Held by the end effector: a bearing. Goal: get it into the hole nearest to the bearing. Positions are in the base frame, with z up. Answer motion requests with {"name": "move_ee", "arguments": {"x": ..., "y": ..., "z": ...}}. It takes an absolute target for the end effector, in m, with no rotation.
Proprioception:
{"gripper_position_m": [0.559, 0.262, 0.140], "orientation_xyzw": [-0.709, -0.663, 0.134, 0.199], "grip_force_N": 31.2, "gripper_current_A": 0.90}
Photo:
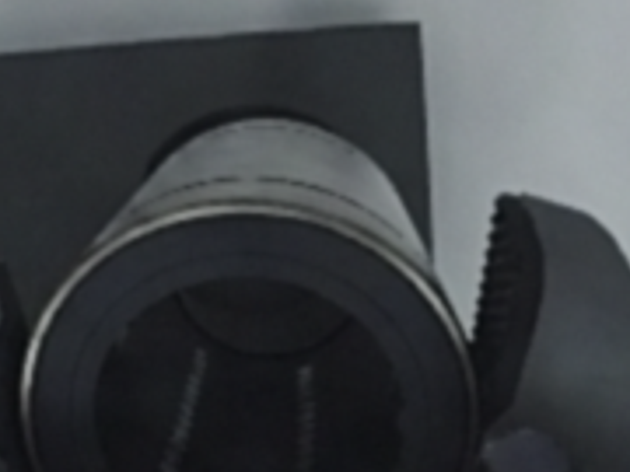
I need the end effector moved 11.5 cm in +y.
{"name": "move_ee", "arguments": {"x": 0.559, "y": 0.377, "z": 0.140}}
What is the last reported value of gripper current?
0.90 A
